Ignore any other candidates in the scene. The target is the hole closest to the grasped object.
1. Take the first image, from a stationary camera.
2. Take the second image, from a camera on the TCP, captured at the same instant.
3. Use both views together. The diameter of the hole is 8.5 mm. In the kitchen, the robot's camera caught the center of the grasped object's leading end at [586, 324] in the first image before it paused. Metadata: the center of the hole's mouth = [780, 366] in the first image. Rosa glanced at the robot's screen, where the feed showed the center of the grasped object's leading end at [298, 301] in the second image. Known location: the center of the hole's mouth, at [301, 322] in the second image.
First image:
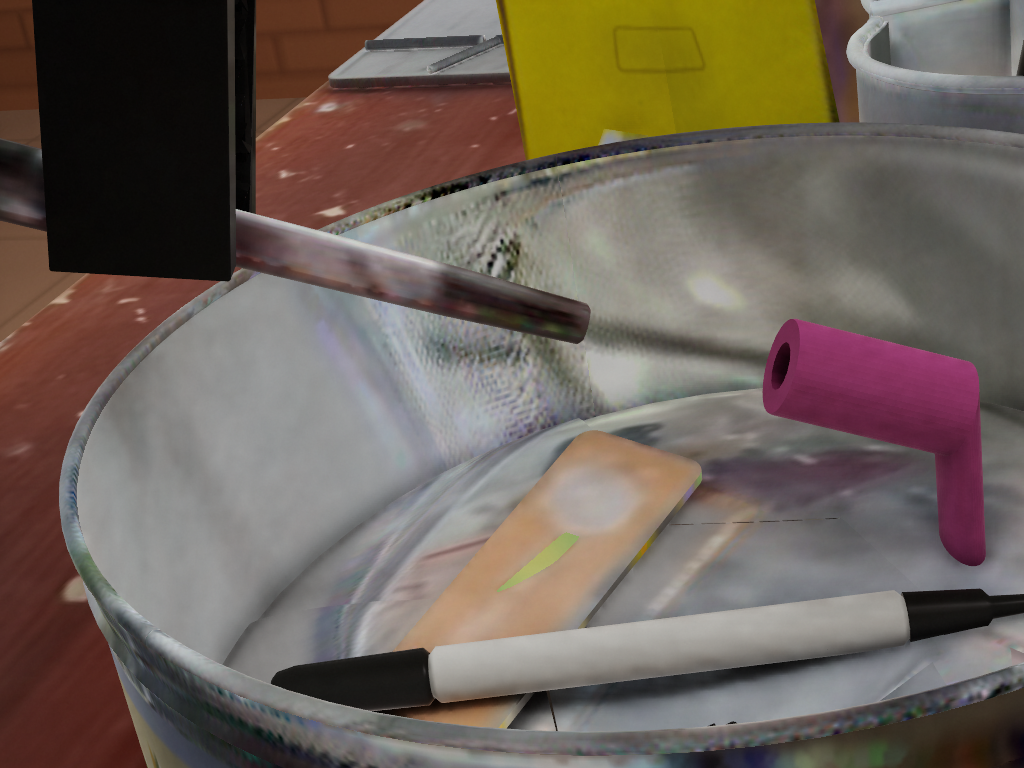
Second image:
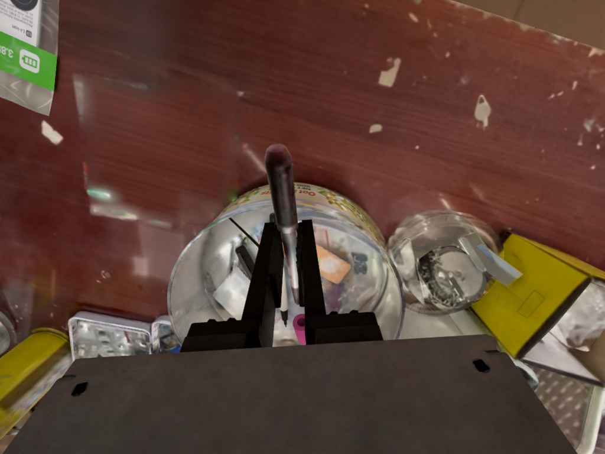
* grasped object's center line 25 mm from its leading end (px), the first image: [443, 289]
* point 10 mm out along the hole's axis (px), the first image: [726, 352]
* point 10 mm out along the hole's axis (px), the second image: [300, 317]
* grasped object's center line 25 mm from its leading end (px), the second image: [296, 284]
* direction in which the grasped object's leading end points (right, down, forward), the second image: [0.07, 0.71, 0.70]
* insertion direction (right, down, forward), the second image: [0.12, 0.70, 0.70]
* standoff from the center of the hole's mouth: 34.4 mm
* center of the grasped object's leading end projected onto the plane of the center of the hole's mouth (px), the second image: [303, 320]
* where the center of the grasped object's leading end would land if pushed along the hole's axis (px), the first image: [775, 370]
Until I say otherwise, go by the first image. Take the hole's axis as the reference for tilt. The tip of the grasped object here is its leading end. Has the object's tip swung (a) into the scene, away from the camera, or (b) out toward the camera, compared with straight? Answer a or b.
b
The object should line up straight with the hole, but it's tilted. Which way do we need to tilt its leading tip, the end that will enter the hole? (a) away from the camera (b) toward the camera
a
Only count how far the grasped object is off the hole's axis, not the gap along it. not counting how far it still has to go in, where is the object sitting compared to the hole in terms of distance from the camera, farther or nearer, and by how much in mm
farther, 2.4 mm
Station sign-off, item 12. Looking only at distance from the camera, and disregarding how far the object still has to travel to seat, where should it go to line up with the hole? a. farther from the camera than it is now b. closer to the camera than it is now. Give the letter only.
b
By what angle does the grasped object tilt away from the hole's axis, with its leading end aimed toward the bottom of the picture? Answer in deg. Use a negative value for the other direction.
0
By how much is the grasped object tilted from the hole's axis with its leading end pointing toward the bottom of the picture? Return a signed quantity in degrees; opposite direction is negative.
0
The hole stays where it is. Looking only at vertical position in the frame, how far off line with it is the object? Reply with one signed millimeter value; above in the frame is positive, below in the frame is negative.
-0.9 mm
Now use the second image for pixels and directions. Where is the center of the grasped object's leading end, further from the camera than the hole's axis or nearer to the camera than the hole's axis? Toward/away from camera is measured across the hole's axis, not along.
further
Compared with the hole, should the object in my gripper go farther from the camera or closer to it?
It should go closer to the camera.
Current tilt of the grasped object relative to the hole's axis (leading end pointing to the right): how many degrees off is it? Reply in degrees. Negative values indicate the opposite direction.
-3
